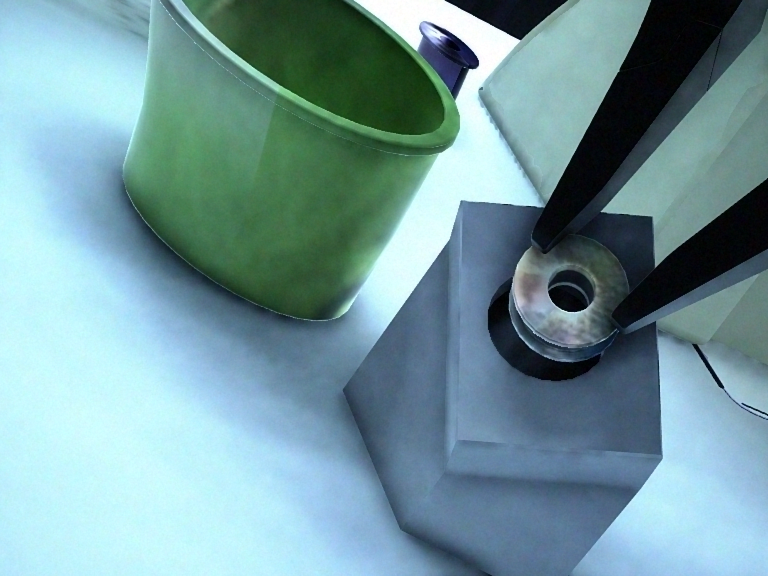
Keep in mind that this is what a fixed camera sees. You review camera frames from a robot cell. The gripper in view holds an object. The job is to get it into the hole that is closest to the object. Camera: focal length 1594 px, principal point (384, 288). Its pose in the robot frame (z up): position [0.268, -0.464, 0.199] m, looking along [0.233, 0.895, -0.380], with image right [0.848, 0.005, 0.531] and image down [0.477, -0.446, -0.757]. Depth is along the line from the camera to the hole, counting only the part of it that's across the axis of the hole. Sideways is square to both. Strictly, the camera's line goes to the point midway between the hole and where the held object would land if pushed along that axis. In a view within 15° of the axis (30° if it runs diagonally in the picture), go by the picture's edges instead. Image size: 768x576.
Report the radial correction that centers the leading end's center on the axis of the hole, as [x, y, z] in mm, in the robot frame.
[-1.6, -1.3, -1.9]
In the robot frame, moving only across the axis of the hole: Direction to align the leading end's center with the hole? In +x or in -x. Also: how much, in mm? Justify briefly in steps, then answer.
Move right ≈ -1.6 mm, along [0.94, -0.27, 0.21]
Move away from the camera ≈ -2.4 mm, along [0.08, 0.75, 0.65]
x: -1.6 × 0.94 + -2.4 × 0.08 = -1.7 mm
Answer: -x, 1.7 mm
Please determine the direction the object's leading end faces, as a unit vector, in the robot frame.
[0.29, 0.71, -0.64]
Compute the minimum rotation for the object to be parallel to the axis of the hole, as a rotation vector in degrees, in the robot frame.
[-8, 0, -4]
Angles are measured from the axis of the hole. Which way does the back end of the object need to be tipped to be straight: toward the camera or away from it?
The back end needs to be tipped away from the camera.
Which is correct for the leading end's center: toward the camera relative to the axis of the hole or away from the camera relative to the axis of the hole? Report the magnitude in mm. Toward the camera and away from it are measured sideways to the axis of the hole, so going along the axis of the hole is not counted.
Away, 2.4 mm
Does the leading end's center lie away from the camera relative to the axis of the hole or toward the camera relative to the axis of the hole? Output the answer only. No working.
Away
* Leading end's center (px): (564, 307)
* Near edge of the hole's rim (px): (525, 375)
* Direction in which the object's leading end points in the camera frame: [-0.09, 0.31, 0.95]
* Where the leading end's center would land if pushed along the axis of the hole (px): (560, 317)
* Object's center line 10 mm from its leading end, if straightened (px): (575, 284)
